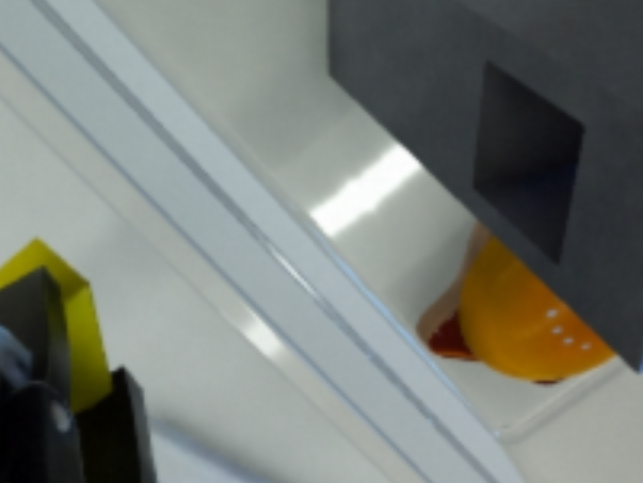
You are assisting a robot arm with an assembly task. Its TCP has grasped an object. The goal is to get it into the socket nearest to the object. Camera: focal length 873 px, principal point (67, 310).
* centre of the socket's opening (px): (521, 160)
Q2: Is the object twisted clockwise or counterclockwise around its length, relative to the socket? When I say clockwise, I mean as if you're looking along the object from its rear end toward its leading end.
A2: counterclockwise
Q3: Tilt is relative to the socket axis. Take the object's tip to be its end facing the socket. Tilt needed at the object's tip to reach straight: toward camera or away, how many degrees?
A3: Toward, 14°
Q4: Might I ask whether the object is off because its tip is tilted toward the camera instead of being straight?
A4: No
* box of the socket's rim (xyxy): [471, 58, 585, 267]
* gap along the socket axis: 91.3 mm
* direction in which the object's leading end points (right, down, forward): [0.91, -0.34, 0.23]
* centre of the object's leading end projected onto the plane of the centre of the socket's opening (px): (524, 210)
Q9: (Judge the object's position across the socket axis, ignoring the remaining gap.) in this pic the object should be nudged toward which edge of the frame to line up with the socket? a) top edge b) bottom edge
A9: a
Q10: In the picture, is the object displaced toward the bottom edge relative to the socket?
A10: Yes
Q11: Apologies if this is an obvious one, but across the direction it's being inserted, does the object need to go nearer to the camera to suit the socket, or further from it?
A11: nearer
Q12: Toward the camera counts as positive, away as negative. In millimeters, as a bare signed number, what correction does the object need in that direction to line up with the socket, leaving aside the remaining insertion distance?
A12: 2.6
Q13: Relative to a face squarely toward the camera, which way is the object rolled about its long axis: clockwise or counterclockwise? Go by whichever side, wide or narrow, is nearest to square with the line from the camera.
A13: clockwise
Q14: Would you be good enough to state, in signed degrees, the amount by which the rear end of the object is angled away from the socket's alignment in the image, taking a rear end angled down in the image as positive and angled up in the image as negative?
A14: +7°
